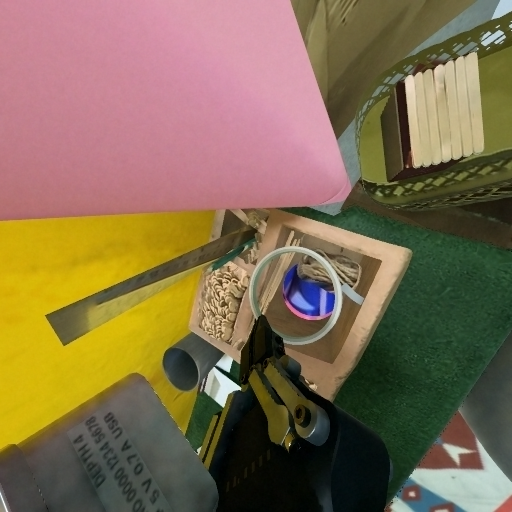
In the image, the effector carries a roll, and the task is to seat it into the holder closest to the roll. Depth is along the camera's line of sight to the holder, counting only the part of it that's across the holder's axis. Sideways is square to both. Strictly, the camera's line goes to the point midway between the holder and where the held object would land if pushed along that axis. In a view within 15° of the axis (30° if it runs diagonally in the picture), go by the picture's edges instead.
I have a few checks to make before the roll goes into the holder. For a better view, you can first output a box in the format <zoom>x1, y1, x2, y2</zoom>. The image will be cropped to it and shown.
<zoom>200, 130, 500, 430</zoom>
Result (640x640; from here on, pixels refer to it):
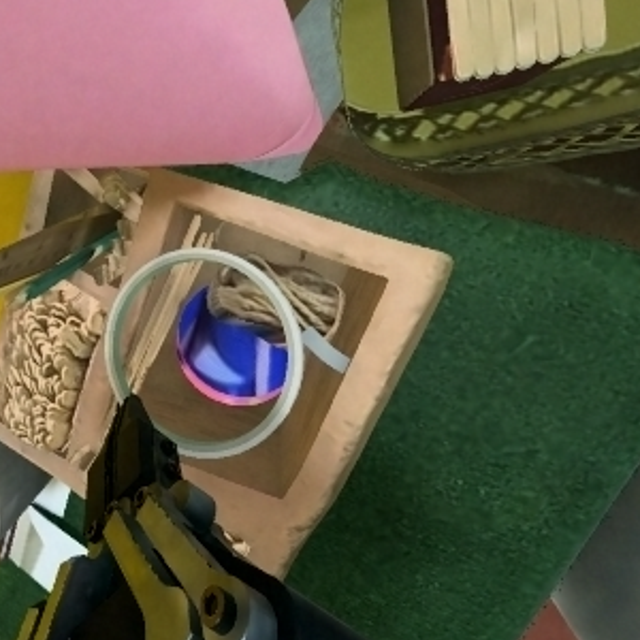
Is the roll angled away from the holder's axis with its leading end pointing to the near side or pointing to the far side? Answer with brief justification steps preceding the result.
Leading end at (195, 348)
10 mm back along its center line: (186, 348)
If it were straight, that would be at (191, 355)
The difference has a component of 3.4 px to the near side
At about 2.33 px/mm, that's 3.4 / 2.33 = 1.5 mm
Its tail end leans asin(1.5 / 10) = 9° that way, so its leading end points to the far side
Final answer: far side
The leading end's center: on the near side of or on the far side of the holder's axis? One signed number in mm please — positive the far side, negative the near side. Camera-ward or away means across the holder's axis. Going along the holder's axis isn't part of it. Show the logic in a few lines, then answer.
Leading end at (195, 348), holder at (222, 360)
Gap along the axis ≈ 26.5 mm
Pushed straight in, it lands at (204, 332)
Its miss has a component of 18.0 px to the near side
Scale that way ≈ 1.96 px/mm
Offset = 18.0 / 1.96 = 9.2 mm
Final answer: -9.2
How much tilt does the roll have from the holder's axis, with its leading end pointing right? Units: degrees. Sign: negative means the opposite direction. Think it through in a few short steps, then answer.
Leading end at (195, 348)
10 mm back along its center line: (186, 348)
If it were straight, that would be at (191, 355)
The difference has a component of 6.8 px left
At about 2.54 px/mm, that's 6.8 / 2.54 = 2.7 mm
Its tail end leans asin(2.7 / 10) = 16° that way, so its leading end points right
Final answer: 16
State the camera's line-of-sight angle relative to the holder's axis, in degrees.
19°
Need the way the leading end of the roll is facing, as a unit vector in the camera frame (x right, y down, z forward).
[0.52, 0.14, 0.84]
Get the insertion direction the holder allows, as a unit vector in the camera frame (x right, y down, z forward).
[0.35, -0.10, 0.93]
